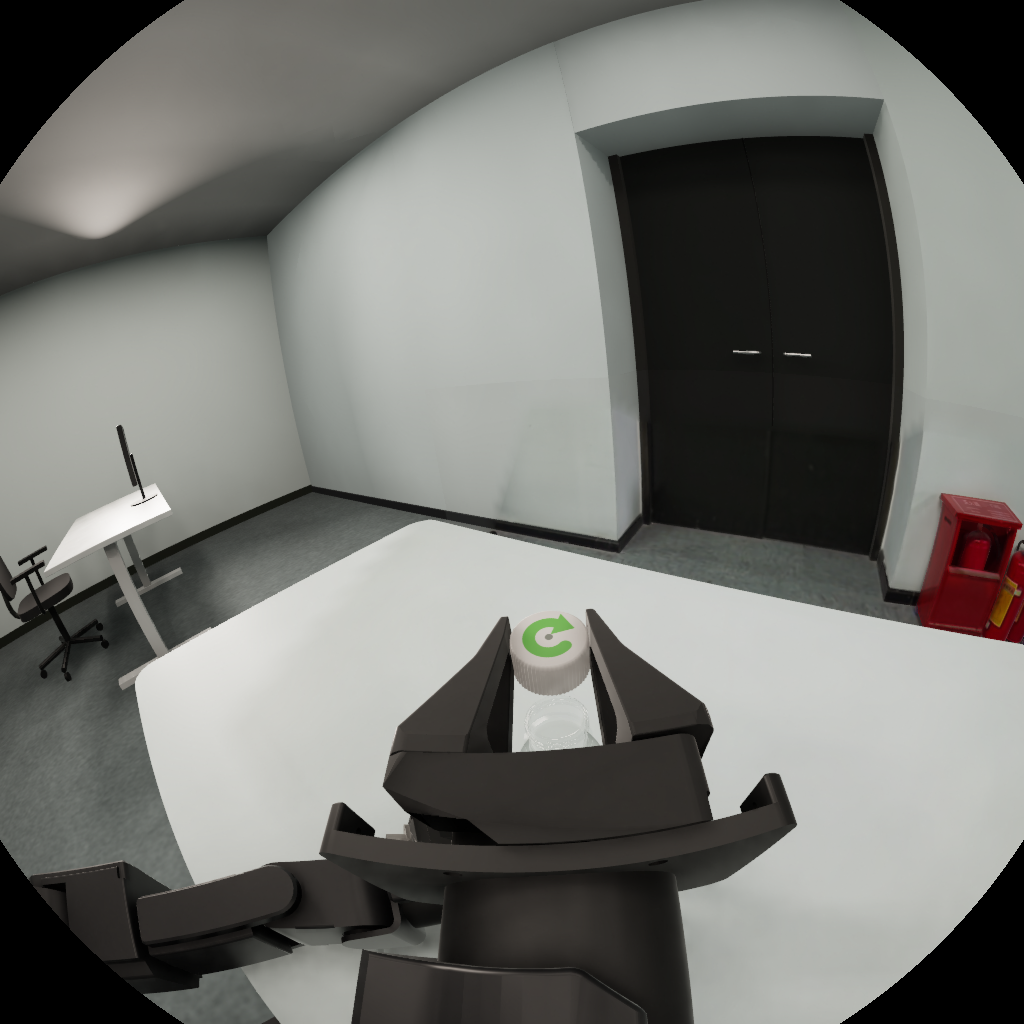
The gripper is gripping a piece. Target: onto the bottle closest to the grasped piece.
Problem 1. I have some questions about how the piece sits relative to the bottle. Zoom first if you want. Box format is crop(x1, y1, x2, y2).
crop(480, 610, 650, 780)
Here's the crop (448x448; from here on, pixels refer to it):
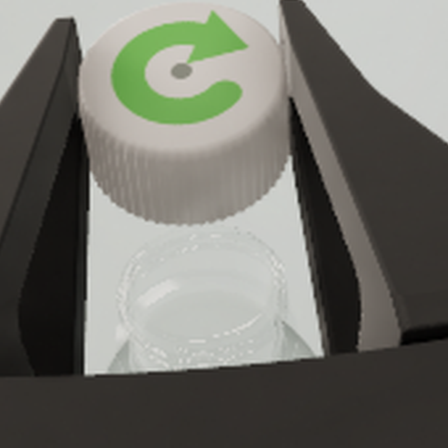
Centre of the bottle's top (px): [200, 279]
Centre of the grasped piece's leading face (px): [188, 143]
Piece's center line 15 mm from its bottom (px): [182, 79]
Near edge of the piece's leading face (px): [197, 226]
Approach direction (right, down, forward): [0.13, 0.92, 0.38]
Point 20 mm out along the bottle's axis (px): [193, 201]
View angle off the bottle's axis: 40°
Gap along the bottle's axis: 30.5 mm
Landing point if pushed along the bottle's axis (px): [201, 268]
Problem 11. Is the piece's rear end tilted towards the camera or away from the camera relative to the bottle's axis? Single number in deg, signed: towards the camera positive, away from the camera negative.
8
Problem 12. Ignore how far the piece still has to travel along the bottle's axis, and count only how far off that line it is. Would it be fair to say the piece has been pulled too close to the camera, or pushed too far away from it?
pushed
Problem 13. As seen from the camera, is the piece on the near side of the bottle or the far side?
far
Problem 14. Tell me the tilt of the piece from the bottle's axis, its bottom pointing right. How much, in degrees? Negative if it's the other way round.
0
